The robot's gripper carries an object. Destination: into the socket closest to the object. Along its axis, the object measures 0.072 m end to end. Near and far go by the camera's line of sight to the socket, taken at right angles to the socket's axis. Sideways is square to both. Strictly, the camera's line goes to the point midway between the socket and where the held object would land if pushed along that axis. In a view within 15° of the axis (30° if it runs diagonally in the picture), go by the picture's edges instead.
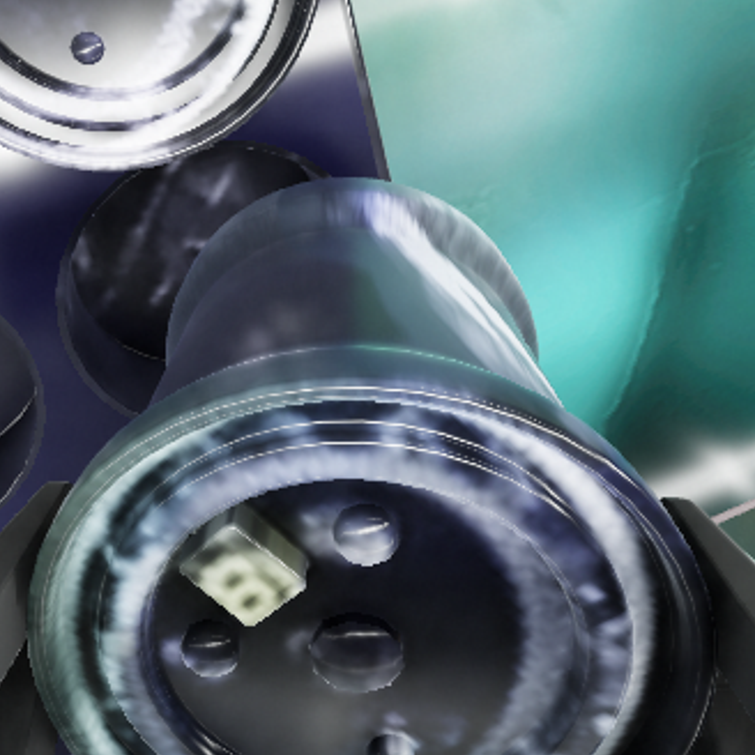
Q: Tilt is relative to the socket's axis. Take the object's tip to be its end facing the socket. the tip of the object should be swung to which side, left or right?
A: left

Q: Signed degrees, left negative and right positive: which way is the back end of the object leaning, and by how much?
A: -17.6°

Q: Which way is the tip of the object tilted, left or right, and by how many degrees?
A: Right, 17.6 degrees

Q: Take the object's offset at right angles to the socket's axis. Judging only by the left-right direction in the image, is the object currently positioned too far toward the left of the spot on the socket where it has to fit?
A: No

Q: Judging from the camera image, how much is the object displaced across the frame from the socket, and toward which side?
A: 17.7 mm toward the right

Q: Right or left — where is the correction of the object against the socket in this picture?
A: Left
